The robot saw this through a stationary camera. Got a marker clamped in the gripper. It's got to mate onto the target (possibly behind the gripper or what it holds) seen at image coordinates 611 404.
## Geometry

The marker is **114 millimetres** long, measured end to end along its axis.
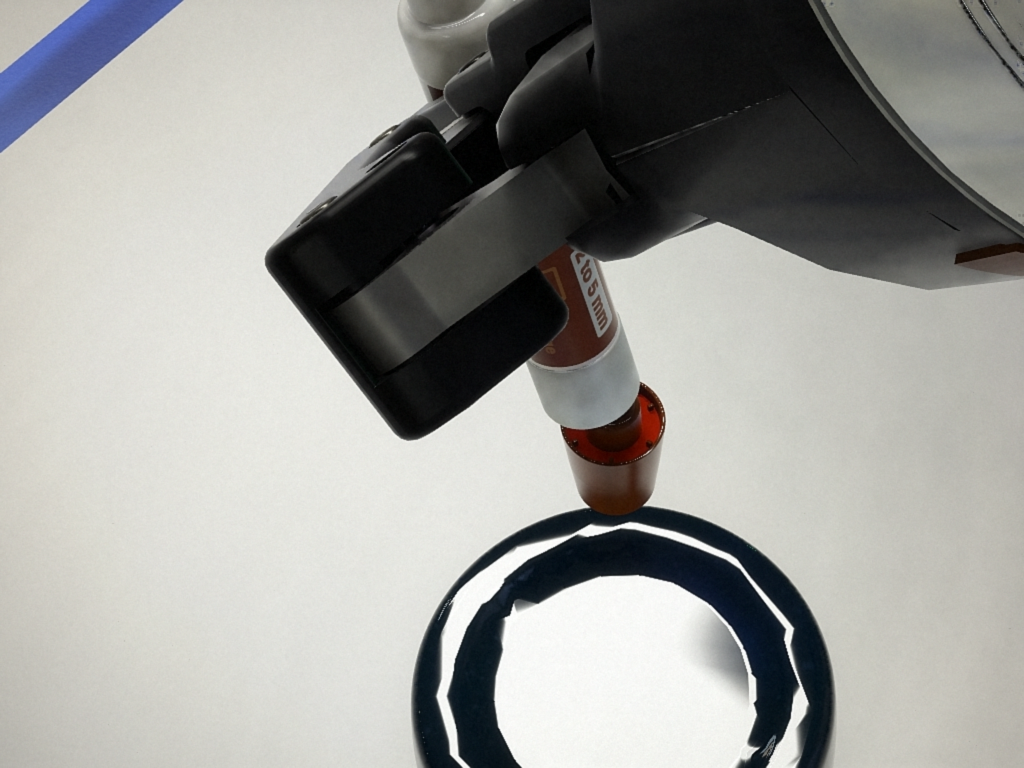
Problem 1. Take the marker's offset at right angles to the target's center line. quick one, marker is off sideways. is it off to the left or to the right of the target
to the left

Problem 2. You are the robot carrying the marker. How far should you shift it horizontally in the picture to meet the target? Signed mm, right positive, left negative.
+4 mm

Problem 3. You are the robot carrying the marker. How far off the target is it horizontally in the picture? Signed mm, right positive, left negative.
-4 mm

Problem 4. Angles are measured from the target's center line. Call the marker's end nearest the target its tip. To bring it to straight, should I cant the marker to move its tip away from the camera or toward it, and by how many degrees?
Tip away from the camera, 9°

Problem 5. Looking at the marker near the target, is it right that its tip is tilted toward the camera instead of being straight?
Yes

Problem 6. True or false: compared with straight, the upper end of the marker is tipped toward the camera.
False

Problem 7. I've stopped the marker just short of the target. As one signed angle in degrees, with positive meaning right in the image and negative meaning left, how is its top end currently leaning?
-11°
